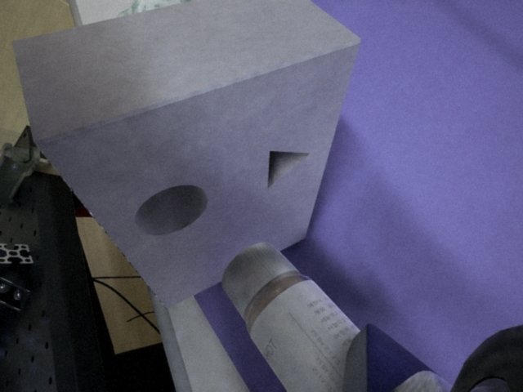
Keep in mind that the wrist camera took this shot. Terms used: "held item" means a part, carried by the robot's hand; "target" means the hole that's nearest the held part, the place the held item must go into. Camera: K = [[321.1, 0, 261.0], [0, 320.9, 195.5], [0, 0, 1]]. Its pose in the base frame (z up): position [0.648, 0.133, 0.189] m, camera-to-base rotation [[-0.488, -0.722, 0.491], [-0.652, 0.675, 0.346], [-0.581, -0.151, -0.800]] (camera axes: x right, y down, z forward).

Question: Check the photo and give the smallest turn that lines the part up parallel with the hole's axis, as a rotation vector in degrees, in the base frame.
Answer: [0, -3, -12]
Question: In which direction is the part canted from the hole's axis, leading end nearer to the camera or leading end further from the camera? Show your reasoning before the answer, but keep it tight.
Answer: If it were straight, the part would be seen about 70° from end-on
It's seen about 61° from end-on
Its tail end leans 70 - 61 = 9° nearer to the camera, so its leading end points further from the camera
Answer: Further
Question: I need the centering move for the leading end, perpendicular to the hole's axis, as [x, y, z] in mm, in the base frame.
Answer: [0.0, 10.4, 9.3]
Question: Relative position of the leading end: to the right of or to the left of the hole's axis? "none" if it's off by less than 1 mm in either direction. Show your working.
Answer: Leading end at (248, 266), hole at (173, 211)
Gap along the axis ≈ 31.4 mm
Pushed straight in, it lands at (208, 195)
Its miss has a component of 38.9 px to the right
Scale that way ≈ 2.8 px/mm
Offset = 38.9 / 2.8 = 13.9 mm
Answer: Right
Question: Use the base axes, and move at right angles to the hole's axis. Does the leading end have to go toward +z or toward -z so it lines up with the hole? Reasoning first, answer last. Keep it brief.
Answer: Move to the right ≈ -13.9 mm, along [0.00, -0.80, -0.60]
Move further from the camera ≈ -1.2 mm, along [0.00, 0.60, -0.80]
z: -13.9 × -0.6 + -1.2 × -0.8 = 9.3 mm
Answer: +z
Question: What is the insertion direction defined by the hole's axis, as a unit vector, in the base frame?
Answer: [1.00, 0.00, 0.00]
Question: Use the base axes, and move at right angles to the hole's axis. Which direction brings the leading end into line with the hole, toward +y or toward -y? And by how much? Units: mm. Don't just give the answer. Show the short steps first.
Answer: Move to the right ≈ -13.9 mm, along [0.00, -0.80, -0.60]
Move further from the camera ≈ -1.2 mm, along [0.00, 0.60, -0.80]
y: -13.9 × -0.8 + -1.2 × 0.6 = 10.4 mm
Answer: 10.4 mm +y
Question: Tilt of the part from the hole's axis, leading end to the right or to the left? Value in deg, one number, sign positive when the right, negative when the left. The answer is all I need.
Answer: -8
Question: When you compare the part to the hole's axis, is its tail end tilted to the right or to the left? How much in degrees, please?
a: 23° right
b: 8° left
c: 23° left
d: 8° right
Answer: d
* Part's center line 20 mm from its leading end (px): (287, 314)
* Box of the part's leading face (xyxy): [220, 241, 274, 290]
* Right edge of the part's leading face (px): (274, 247)
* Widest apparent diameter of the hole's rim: 78 px
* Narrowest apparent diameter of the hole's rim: 43 px
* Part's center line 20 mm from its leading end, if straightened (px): (280, 323)
